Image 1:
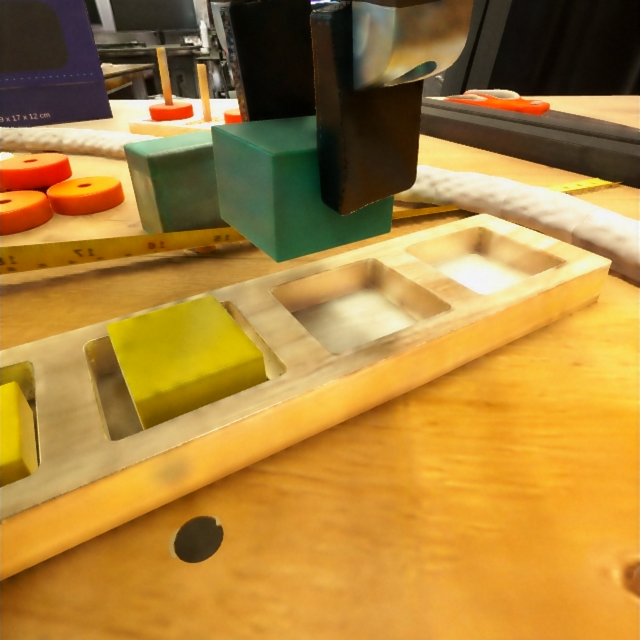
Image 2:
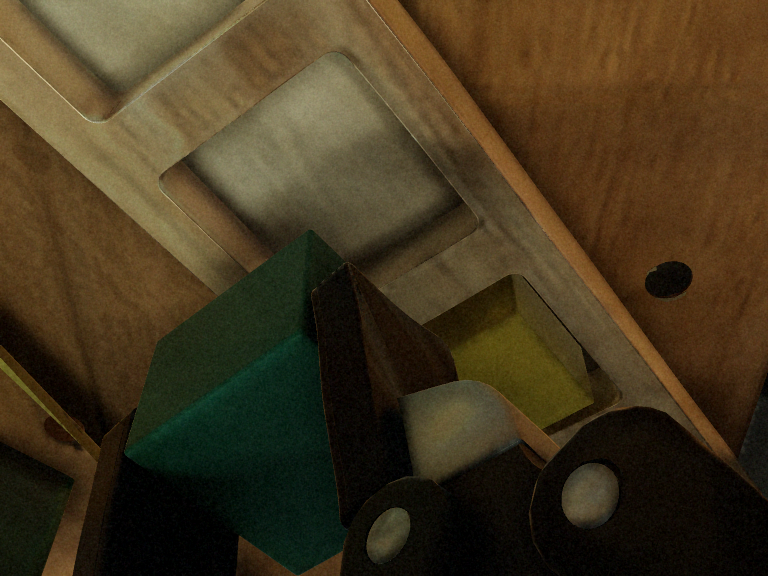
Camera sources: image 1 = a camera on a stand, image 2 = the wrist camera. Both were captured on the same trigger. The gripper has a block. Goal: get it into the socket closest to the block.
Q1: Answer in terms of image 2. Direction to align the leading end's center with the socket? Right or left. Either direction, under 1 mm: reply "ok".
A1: ok
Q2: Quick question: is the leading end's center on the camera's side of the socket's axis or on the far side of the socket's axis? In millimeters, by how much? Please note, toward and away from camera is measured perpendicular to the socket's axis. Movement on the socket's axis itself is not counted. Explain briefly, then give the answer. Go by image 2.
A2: Image 2: leading end at (308,354), socket at (321,203)
Image 1: leading end at (303,226), socket at (356,297)
Let g be the gap along the axis, d the offset away from image 2's camera, and s the offset to the right in image 2
s ≈ -0.2 mm
In image 2 it looks 23.4 mm out along the axis: 0.53 g + 0.85 d = 23.4
In image 1 it looks 18.7 mm out along the axis: 0.86 g + 0.07 d - 0.51 s = 18.7
Solving: g = 20.4 mm, d = 14.8 mm
=> far side, 14.8 mm
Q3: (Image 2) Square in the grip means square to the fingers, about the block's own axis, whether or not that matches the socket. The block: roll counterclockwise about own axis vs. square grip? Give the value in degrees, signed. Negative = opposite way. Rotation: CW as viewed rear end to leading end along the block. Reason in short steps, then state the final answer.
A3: Across its leading end, its midline runs from (229,285) to (378,415)
Square in the fingers, that would run from (231,284) to (376,417)
So it's rolled about 1° counterclockwise
=> 1
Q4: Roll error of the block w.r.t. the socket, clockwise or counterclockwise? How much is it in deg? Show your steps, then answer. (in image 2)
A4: Across its leading end, its midline runs from (229,285) to (378,415)
Matched to the socket, that would run from (234,282) to (373,418)
So it's rolled about 3° counterclockwise
=> counterclockwise, 3°
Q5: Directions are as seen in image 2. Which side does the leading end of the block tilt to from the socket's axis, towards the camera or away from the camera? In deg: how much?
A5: away, 2°
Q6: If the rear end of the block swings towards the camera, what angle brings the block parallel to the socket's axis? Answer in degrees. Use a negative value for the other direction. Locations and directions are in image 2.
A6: -2
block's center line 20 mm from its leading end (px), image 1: (303,147)
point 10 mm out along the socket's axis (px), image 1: (357,266)
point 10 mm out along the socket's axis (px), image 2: (318,237)
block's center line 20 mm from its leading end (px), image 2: (299,447)
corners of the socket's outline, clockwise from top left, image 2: (151,180), (338,43), (484,225), (307,331)
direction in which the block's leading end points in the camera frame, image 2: [-0.01, -0.57, 0.82]
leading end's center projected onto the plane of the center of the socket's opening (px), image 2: (314,275)
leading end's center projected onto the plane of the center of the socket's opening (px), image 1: (306,292)
